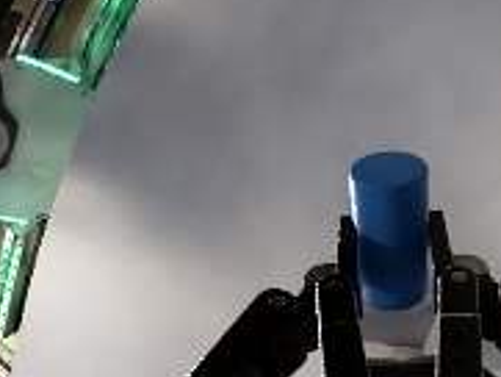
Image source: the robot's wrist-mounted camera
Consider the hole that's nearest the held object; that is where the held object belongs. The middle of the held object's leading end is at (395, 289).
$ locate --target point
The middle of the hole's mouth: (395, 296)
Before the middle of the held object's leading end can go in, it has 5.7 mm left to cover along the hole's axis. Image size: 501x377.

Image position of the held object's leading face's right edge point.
(429, 287)

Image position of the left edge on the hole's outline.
(362, 298)

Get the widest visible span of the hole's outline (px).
67 px

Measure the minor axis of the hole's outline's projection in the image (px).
32 px

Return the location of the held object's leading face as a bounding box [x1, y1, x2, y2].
[361, 268, 428, 312]

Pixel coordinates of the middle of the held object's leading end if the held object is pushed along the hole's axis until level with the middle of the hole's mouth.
(395, 301)

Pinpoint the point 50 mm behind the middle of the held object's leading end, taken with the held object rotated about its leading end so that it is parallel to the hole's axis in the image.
(387, 174)

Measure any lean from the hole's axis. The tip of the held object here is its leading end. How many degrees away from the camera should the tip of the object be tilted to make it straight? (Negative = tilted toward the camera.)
-13°

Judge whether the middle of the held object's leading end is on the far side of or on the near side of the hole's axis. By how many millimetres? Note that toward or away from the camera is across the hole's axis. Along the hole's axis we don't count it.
Hard to tell from this view: probably between 11.0 mm to the near side and 0.0 mm. I'd look again from closer, or from another side.
